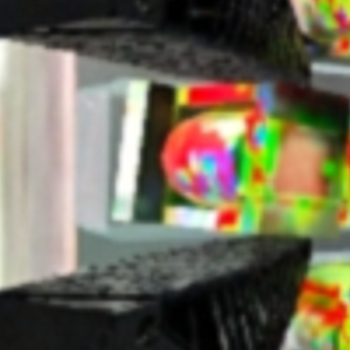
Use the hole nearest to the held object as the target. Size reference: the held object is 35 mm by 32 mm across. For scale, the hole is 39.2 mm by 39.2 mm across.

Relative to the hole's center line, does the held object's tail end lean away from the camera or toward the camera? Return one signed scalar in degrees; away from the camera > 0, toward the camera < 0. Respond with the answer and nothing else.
6
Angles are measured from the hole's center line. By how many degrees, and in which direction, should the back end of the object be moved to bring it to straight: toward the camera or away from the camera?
6°, toward the camera
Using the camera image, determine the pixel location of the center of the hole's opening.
x=193, y=161
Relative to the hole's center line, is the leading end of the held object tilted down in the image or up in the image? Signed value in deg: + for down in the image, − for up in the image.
1
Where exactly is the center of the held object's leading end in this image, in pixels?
x=184, y=159
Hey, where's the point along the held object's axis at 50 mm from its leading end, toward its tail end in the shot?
x=302, y=161
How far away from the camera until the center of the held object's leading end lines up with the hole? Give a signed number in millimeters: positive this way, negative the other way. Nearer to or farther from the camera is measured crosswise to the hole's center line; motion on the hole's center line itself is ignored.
5
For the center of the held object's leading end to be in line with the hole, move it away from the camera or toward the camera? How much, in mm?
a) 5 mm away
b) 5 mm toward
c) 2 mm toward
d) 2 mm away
a
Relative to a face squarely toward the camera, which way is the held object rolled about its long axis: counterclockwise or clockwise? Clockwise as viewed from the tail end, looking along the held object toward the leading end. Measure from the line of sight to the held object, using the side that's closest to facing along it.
Clockwise
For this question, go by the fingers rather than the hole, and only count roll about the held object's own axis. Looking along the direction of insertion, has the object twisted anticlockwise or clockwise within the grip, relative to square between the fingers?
clockwise
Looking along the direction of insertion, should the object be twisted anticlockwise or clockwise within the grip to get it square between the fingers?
anticlockwise
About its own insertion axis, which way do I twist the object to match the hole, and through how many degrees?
Counterclockwise, through 6 degrees.
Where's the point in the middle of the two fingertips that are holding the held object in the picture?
x=293, y=161
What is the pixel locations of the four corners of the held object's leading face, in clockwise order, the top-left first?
x=127, y=97, x=247, y=118, x=235, y=215, x=113, y=206
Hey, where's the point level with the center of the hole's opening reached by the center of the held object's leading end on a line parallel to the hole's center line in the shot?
x=175, y=159
